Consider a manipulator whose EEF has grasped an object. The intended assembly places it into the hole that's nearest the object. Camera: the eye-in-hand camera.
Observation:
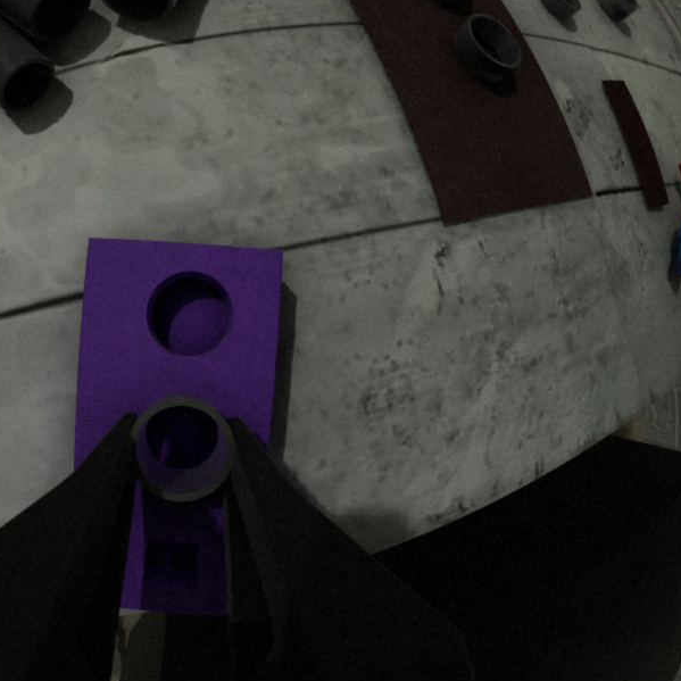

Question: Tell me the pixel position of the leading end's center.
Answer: [181, 434]
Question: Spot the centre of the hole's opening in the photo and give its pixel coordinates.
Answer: [180, 449]
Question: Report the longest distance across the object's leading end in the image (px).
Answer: 86 px
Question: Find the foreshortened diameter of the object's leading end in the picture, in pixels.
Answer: 83 px
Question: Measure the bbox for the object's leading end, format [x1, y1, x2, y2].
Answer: [139, 391, 224, 475]
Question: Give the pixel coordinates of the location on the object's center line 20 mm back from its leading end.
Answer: [181, 447]
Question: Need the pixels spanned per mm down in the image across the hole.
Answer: 3.5
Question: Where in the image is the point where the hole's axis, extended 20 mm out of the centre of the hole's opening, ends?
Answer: [177, 470]
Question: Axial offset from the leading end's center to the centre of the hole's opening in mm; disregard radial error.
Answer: Hard to tell from nearly end-on: about 0 to 8 mm. A look from the side would help.
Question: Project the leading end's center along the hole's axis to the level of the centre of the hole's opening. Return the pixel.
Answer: [182, 431]
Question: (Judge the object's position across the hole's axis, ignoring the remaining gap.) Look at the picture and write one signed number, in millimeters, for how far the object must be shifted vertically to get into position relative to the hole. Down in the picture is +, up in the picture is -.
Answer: +5.0 mm
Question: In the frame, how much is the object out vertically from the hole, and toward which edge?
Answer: 5.0 mm, toward the top edge
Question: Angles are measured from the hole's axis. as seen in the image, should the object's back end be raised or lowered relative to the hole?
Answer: it should be lowered.
